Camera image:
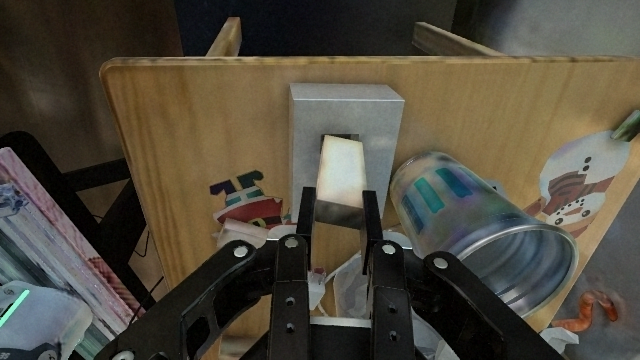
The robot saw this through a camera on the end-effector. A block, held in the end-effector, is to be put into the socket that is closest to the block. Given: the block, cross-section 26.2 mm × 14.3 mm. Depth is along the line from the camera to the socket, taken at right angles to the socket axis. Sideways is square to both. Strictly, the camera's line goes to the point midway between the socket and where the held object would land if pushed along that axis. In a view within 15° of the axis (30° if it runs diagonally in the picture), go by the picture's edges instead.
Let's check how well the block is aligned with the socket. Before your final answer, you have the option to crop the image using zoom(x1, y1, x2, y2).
zoom(290, 100, 420, 230)
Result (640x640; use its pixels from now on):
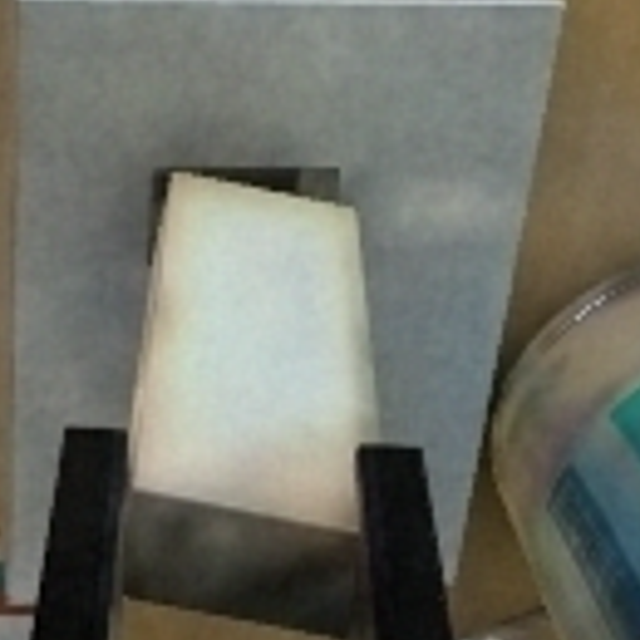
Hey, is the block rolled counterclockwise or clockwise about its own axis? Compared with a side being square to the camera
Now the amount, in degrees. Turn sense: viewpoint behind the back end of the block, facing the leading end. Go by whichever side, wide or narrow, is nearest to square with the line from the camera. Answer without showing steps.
12° clockwise
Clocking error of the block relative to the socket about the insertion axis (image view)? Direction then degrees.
CW 8 deg
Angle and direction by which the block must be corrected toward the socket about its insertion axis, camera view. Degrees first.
8° counterclockwise
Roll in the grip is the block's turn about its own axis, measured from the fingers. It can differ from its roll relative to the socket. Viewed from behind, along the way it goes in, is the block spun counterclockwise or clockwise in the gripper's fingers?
clockwise
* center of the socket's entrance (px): (242, 217)
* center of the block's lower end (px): (253, 233)
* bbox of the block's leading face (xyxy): [152, 169, 357, 295]
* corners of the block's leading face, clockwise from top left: (172, 169), (357, 207), (331, 295), (152, 259)
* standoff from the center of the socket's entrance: 5 mm
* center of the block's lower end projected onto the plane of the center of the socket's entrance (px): (245, 217)
